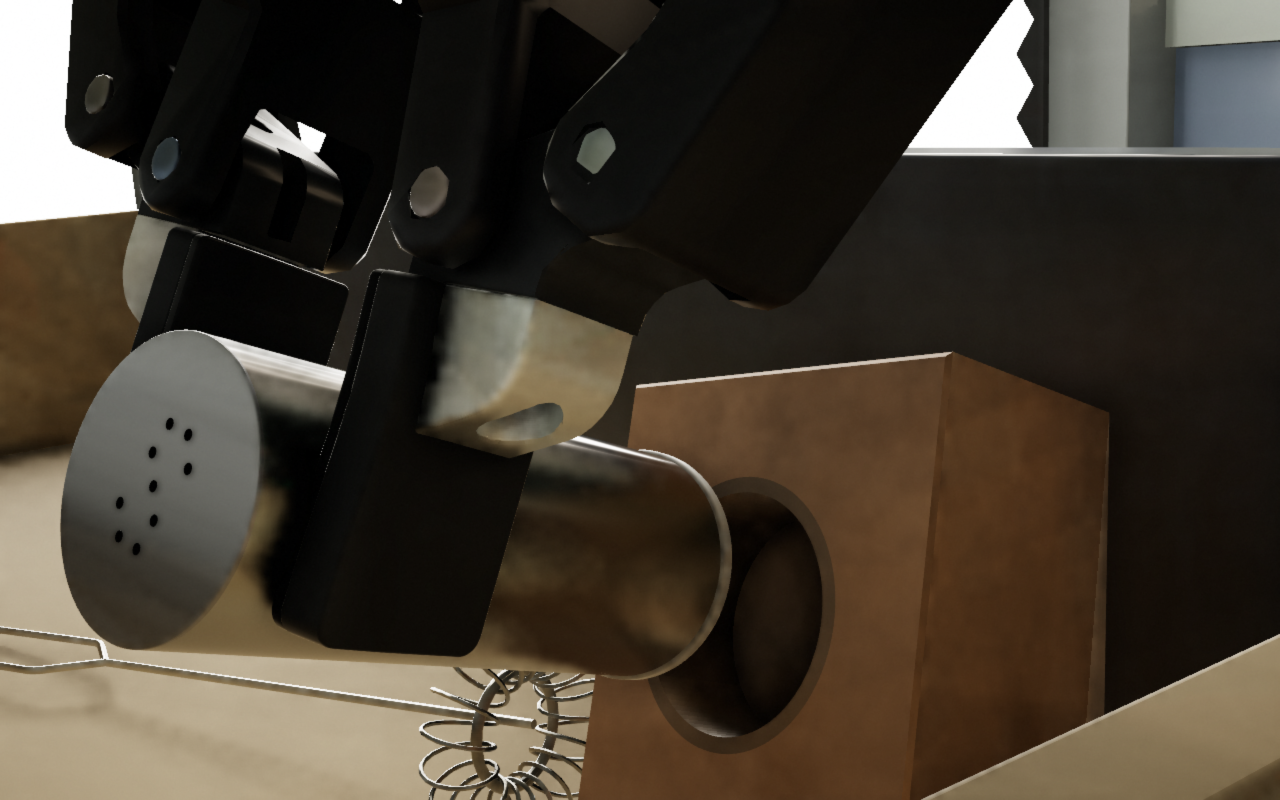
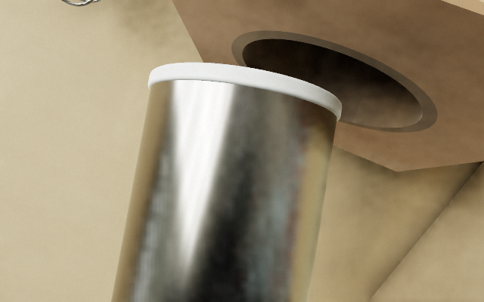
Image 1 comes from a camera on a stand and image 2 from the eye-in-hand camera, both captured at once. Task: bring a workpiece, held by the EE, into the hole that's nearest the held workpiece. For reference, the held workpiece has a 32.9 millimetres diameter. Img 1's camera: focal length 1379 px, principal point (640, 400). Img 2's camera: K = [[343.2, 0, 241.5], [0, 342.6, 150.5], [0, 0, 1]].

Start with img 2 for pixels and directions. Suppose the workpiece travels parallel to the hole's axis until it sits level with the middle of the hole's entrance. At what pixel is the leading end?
(263, 54)
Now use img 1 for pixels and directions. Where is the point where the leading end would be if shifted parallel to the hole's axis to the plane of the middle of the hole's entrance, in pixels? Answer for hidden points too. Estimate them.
(677, 572)
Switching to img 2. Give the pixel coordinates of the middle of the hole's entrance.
(325, 89)
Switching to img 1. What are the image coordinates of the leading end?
(636, 564)
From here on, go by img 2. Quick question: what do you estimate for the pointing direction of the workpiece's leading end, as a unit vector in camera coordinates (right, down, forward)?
[0.16, -0.98, 0.06]
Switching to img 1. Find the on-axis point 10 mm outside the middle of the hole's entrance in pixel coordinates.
(677, 602)
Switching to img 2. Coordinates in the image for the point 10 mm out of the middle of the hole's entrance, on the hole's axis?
(304, 137)
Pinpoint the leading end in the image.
(245, 94)
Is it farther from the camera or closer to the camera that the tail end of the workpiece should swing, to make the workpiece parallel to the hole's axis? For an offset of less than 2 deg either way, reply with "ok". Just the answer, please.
ok
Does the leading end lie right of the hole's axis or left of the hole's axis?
Left
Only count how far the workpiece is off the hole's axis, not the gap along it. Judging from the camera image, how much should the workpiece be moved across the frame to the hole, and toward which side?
12.9 mm toward the right
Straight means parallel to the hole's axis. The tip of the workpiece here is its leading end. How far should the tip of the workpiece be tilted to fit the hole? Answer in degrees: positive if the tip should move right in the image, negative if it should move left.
+14°
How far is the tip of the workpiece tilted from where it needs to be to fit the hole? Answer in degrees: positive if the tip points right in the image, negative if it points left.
-14°
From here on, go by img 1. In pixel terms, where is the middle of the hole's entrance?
(731, 612)
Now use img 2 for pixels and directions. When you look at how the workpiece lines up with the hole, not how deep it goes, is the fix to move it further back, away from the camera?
Yes
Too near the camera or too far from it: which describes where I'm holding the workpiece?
Too near the camera.
